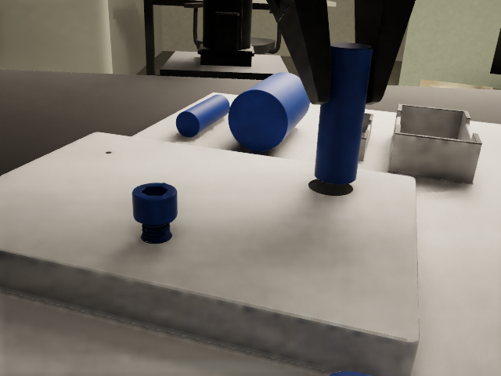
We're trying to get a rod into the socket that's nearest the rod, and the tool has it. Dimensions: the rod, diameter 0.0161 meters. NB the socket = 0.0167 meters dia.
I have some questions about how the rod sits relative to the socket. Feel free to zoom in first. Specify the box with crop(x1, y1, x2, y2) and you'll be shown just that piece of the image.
crop(220, 40, 430, 250)
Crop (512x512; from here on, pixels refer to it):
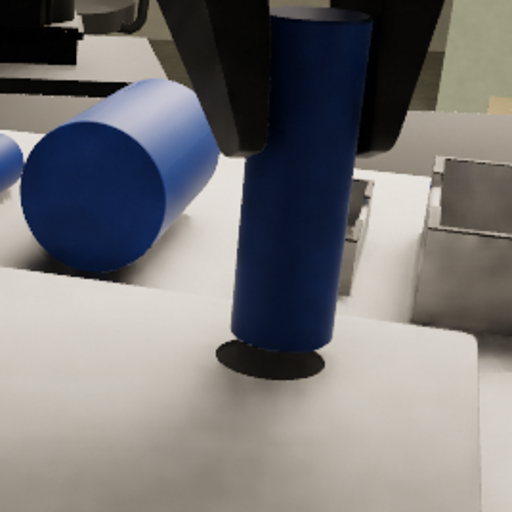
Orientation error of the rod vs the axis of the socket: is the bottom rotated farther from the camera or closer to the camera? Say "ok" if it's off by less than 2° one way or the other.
ok
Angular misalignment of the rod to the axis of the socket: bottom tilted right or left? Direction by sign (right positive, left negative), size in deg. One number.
1
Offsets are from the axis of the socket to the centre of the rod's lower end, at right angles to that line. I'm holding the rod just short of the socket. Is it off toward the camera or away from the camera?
It's off away from the camera.
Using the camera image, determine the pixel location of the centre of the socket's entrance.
[269, 357]
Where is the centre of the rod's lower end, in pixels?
[280, 334]
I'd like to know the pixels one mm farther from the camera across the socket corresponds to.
2.4
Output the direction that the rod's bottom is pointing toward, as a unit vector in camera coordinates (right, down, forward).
[-0.03, 0.92, 0.40]
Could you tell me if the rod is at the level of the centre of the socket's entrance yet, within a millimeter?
No
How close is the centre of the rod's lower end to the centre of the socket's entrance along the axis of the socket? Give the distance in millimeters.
2.7 mm
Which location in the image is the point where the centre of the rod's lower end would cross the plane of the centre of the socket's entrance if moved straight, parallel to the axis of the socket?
[278, 350]
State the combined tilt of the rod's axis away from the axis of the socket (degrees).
1°
